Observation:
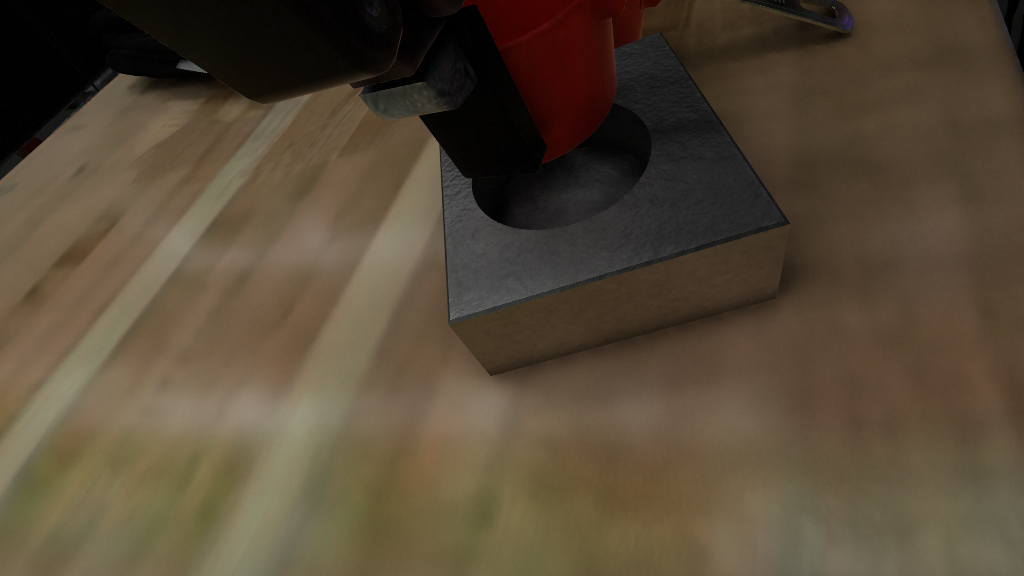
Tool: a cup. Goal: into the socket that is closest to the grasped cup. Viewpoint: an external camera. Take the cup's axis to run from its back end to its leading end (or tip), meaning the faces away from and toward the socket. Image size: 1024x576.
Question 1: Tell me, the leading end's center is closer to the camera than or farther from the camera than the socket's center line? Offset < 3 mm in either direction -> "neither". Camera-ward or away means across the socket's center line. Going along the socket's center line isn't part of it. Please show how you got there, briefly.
Leading end at (527, 107), socket at (556, 159)
Gap along the axis ≈ 12.3 mm
Pushed straight in, it lands at (538, 142)
Its miss has a component of 22.5 px farther from the camera
Scale that way ≈ 2.12 px/mm
Offset = 22.5 / 2.12 = 10.6 mm
Answer: Farther

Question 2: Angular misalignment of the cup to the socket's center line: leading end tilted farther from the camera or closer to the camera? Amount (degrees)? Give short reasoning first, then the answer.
Leading end at (527, 107)
30 mm back along its center line: (494, 5)
If it were straight, that would be at (490, 1)
The difference has a component of 4.4 px closer to the camera
At about 1.82 px/mm, that's 4.4 / 1.82 = 2.4 mm
Its back end leans asin(2.4 / 30) = 5° that way, so its leading end points farther from the camera
Answer: Farther, 5°

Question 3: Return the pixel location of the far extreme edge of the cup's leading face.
(511, 59)

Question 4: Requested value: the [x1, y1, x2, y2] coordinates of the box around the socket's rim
[472, 100, 651, 229]

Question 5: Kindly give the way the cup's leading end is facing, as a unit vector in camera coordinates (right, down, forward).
[0.28, 0.50, 0.82]

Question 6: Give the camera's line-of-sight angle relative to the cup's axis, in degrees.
53°
